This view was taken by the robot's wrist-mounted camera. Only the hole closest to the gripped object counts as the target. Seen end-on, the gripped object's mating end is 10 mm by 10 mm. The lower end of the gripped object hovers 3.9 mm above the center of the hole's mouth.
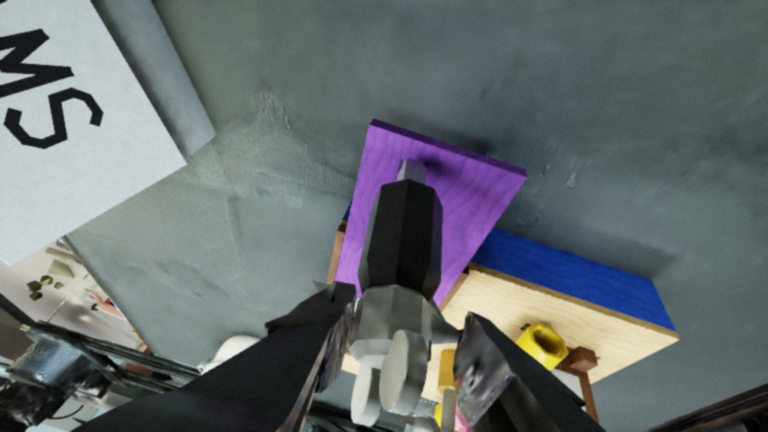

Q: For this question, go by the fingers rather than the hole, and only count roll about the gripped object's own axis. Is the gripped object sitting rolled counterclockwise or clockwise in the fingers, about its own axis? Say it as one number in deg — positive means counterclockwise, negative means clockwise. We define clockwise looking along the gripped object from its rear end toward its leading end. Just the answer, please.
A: -7

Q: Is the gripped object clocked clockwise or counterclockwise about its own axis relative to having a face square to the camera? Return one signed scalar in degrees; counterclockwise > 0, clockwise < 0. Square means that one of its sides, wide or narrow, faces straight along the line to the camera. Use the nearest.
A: -19

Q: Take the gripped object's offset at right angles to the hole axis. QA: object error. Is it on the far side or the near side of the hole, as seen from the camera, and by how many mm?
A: Near side, 7 mm

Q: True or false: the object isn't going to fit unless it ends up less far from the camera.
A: False

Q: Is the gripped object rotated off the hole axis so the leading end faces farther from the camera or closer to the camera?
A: closer

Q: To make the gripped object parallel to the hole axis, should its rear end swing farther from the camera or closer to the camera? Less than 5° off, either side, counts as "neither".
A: closer

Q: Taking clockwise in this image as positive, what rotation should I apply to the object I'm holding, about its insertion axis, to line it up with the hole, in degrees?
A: -8°

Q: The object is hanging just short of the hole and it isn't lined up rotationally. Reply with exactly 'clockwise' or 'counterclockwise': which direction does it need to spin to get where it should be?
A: counterclockwise
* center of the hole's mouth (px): [410, 174]
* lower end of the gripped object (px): [412, 165]
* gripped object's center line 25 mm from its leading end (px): [407, 206]
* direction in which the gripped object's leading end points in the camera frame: [0.14, -0.75, 0.65]
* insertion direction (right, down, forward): [0.22, -0.65, 0.73]
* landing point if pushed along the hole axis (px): [413, 161]
